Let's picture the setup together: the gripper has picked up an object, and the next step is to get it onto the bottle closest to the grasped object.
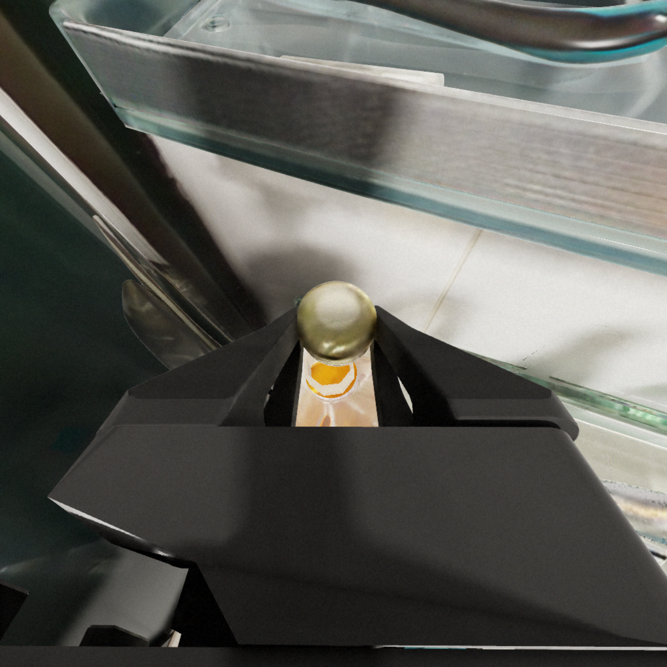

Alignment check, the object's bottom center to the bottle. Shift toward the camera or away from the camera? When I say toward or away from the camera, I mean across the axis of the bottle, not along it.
toward
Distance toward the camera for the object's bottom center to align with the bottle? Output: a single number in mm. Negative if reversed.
6.4
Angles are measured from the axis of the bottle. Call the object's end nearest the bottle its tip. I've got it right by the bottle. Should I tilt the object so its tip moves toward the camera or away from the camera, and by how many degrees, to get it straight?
Tip toward the camera, 15°
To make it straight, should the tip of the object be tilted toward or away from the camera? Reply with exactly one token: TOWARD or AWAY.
TOWARD
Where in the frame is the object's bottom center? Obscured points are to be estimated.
x=337, y=330
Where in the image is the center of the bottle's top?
x=328, y=363
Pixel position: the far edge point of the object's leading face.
x=331, y=295
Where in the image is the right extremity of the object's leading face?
x=372, y=324
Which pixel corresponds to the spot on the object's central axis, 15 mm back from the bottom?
x=337, y=322
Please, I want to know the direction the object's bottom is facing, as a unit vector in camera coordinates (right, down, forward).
[0.00, 0.16, 0.99]
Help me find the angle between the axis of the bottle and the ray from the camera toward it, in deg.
18°
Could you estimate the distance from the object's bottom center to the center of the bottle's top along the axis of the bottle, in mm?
19.4 mm
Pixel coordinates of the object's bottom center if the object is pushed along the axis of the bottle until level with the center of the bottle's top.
x=339, y=347
